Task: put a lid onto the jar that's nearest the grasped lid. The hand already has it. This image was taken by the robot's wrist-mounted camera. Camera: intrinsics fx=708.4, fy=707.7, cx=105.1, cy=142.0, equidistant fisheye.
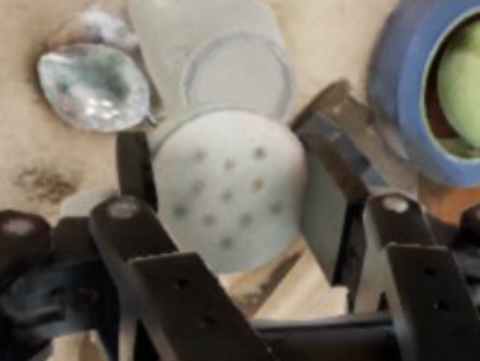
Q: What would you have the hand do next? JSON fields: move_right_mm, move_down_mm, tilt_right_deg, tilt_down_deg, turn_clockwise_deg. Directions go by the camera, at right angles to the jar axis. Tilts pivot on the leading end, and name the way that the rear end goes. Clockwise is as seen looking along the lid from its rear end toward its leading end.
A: {"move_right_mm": 20.1, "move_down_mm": -7.7, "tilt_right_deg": 3, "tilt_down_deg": 12, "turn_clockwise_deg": 0}
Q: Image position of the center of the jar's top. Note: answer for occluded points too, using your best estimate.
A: (245, 93)
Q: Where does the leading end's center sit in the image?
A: (215, 179)
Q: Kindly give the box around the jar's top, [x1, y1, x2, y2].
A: [189, 37, 297, 145]
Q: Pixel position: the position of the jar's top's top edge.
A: (248, 37)
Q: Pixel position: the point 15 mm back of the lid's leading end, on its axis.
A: (227, 193)
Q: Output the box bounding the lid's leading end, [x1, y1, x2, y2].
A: [134, 99, 293, 256]
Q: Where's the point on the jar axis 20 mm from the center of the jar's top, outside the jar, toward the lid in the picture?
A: (263, 114)
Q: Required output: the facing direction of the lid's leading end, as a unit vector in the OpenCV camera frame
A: [-0.04, -0.16, 0.99]
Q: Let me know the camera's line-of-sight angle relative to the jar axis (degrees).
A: 24°
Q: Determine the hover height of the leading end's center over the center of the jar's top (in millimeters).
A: 46.1 mm
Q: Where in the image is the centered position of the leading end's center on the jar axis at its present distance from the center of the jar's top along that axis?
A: (294, 147)
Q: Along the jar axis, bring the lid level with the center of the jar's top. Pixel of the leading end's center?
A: (180, 118)
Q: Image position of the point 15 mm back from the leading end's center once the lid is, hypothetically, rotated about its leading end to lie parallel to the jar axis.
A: (230, 206)
